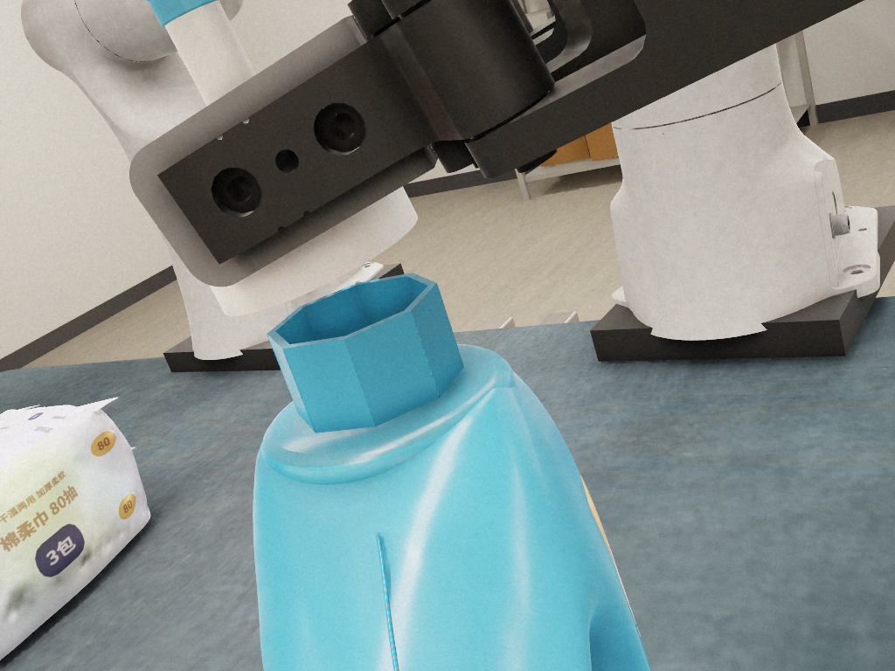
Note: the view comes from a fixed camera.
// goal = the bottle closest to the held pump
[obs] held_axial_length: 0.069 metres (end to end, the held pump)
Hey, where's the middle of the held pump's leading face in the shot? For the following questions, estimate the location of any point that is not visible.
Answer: (320, 262)

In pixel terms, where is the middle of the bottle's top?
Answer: (351, 308)

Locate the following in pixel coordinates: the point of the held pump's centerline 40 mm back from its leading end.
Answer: (201, 32)

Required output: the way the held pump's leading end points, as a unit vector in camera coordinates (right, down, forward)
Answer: [0.41, 0.86, 0.31]

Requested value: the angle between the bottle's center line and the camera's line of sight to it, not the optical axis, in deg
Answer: 74.1 deg

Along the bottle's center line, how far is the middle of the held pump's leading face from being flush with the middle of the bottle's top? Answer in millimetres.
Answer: 9.0 mm

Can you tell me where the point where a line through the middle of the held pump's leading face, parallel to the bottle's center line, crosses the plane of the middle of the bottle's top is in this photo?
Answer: (338, 311)

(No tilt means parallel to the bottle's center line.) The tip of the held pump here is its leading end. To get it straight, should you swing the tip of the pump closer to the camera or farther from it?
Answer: farther

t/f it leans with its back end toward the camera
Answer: false

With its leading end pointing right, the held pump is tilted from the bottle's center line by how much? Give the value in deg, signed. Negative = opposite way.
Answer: +7.0

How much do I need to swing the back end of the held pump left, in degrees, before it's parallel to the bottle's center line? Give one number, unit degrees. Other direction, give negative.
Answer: -7.0

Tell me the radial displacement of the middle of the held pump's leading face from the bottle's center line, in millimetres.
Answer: 2.3 mm
